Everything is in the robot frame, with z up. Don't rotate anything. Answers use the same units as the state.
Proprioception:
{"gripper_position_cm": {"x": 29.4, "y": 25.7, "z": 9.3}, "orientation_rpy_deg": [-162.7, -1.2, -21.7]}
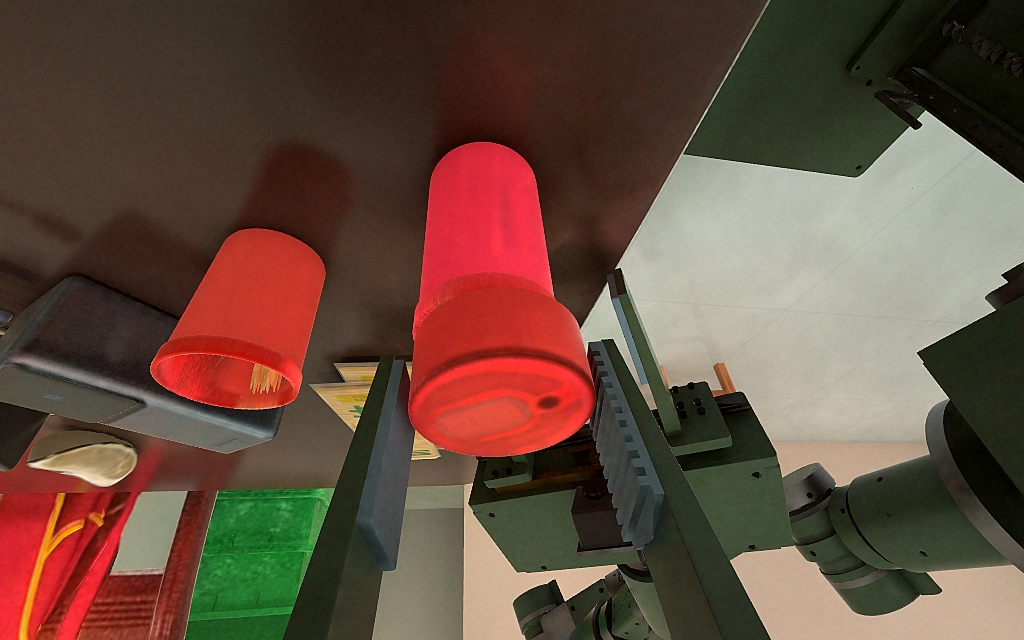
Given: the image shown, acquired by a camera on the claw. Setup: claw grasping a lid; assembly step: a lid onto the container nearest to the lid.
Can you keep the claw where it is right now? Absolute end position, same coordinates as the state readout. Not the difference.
{"x": 29.4, "y": 25.7, "z": 9.3}
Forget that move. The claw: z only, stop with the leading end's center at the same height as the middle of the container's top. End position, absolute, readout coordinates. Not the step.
{"x": 29.4, "y": 25.7, "z": 8.7}
